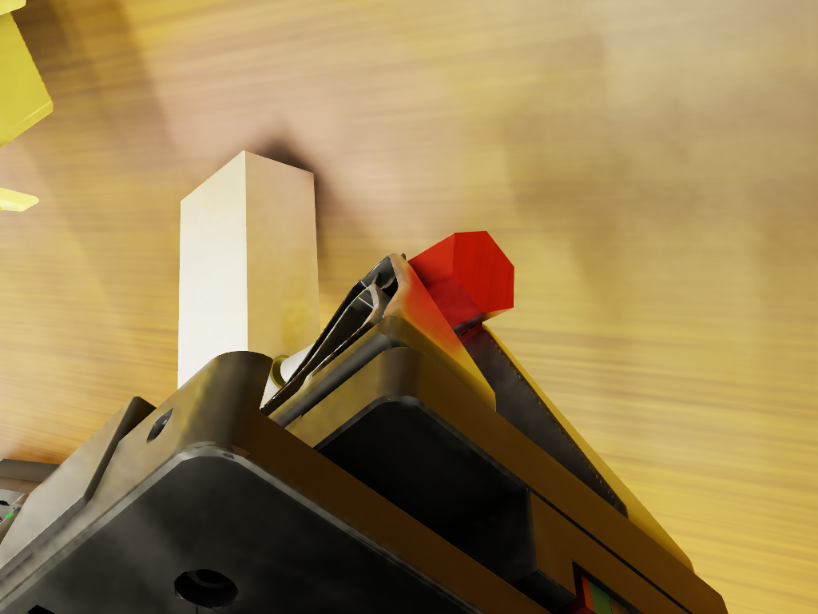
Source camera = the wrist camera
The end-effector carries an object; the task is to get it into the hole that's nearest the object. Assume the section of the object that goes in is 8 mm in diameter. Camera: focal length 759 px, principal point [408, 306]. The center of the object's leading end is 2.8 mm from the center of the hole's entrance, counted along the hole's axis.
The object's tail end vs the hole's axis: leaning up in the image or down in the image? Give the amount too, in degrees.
up, 4°
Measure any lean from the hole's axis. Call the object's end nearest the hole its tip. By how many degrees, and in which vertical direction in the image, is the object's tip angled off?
4° down
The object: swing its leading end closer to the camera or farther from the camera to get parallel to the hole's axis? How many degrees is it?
closer, 1°
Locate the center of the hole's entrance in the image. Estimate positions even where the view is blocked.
[285, 372]
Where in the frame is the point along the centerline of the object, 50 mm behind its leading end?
[401, 314]
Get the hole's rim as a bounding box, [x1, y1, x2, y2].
[272, 358, 298, 387]
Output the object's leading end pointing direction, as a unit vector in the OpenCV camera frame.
[-0.64, 0.34, 0.69]
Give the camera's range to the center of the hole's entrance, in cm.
22.0 cm
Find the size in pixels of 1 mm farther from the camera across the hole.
2.9
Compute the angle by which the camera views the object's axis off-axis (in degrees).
36°
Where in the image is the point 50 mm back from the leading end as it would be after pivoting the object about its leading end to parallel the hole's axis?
[408, 327]
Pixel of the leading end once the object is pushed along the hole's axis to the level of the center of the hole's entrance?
[284, 375]
